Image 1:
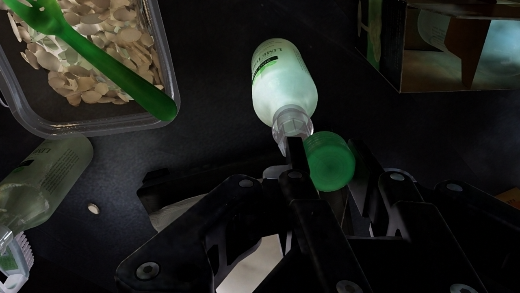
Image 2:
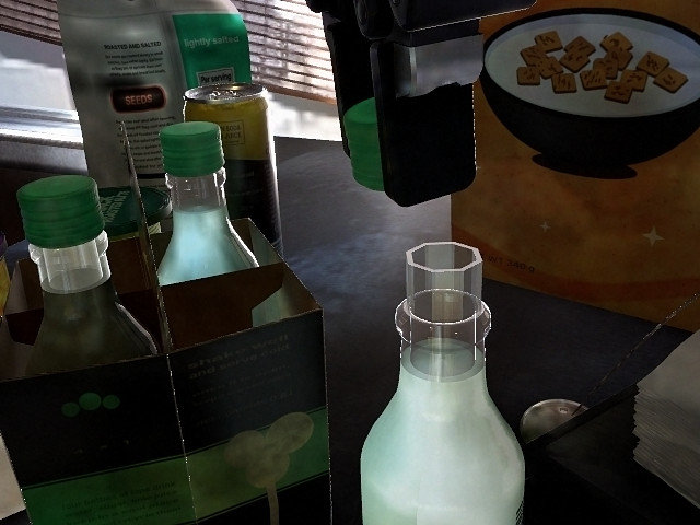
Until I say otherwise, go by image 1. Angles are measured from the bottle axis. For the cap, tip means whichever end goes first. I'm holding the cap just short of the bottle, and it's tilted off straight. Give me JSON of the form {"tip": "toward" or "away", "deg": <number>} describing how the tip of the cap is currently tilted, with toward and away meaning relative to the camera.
{"tip": "away", "deg": 10}
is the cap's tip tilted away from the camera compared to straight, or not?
yes
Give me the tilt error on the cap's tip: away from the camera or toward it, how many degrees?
Away from the camera, 10°
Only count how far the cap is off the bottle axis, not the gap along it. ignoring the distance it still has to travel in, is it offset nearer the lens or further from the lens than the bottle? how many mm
nearer the lens, 2.7 mm
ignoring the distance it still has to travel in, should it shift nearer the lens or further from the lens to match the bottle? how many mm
further from the lens, 2.7 mm
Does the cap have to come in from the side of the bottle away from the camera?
No
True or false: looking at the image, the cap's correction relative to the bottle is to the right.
False
